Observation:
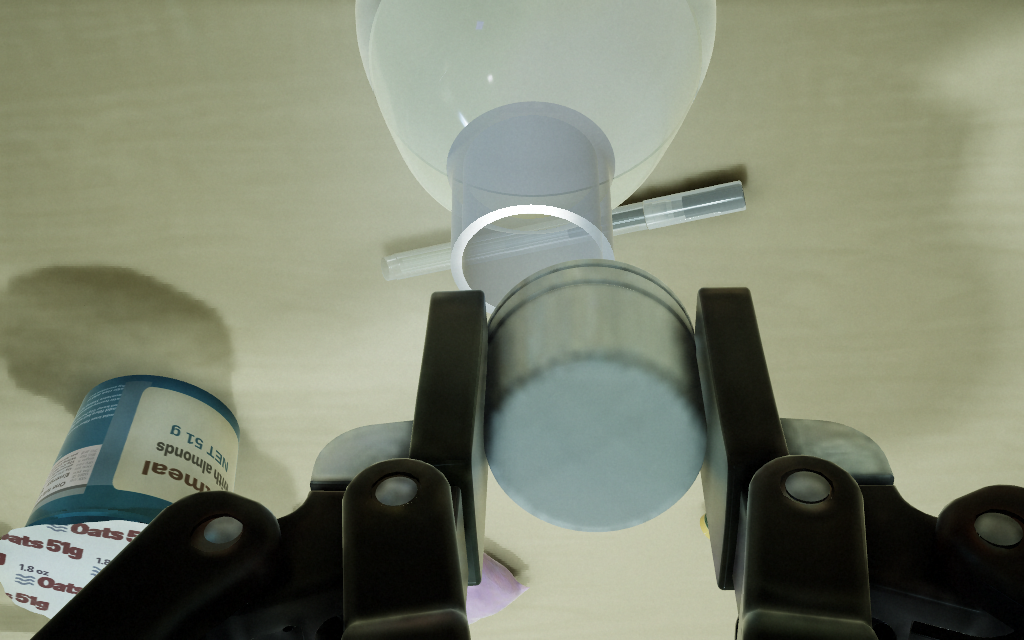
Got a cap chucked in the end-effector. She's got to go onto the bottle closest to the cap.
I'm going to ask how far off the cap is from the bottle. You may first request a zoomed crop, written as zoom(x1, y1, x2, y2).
zoom(330, 160, 760, 590)
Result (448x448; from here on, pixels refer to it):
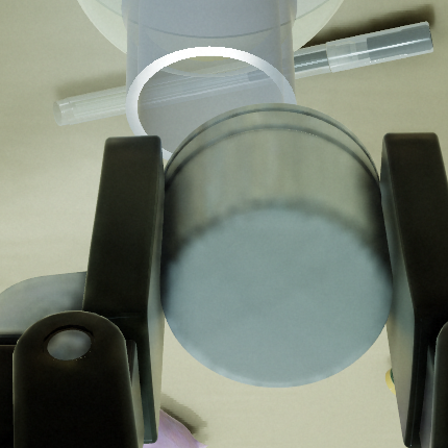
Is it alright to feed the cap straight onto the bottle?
No. Swing the cap's tail end 18° further from the camera, pivoting on its leading end. Shift the cap 7.9 mm to the left and 6.3 mm nearer to the camera. Then guide it straight on.
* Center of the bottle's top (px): [211, 111]
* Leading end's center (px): [268, 199]
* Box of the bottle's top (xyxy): [126, 46, 297, 169]
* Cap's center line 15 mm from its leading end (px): [270, 258]
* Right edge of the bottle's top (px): [298, 110]
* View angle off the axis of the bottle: 44°
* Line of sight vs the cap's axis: 31°
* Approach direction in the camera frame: [0.02, -0.73, 0.68]
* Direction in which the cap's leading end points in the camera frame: [0.04, -0.49, 0.87]
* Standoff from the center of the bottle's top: 11.5 mm
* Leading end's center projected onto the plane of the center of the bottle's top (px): [266, 141]
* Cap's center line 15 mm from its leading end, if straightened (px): [271, 283]
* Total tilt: 18°
